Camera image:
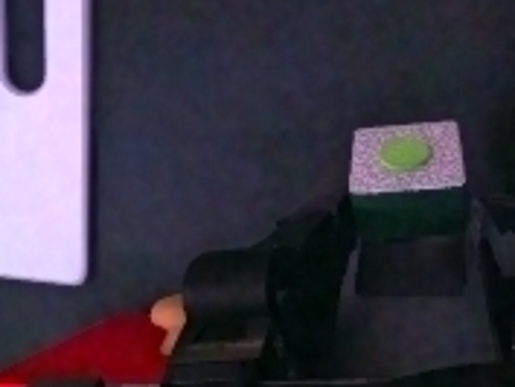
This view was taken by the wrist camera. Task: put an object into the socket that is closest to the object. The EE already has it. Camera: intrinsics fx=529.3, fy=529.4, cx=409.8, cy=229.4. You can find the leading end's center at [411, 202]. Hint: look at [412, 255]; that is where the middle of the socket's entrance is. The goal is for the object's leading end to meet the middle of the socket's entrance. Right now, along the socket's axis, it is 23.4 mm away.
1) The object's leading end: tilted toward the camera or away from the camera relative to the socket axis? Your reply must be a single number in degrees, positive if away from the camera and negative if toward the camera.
0

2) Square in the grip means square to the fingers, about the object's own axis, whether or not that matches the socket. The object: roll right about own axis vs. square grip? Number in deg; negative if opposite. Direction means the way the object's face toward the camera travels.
2

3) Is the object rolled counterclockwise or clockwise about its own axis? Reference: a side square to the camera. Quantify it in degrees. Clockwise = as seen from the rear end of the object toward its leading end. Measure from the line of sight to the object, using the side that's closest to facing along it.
clockwise, 3°

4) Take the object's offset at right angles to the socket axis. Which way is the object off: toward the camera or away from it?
Away from the camera, 3.3 mm.

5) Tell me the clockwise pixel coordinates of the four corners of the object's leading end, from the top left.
[362, 175], [458, 167], [469, 235], [358, 243]

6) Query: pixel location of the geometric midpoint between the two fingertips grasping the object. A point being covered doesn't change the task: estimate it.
[412, 194]

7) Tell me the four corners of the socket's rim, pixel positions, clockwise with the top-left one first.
[364, 218], [463, 219], [468, 297], [352, 296]

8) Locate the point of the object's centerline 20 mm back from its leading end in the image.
[407, 157]

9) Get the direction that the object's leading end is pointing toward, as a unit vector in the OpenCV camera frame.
[0.09, 0.73, 0.68]

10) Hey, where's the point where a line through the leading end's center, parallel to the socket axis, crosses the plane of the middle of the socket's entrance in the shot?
[413, 248]

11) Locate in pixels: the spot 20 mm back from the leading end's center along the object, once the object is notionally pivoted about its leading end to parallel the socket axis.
[410, 157]
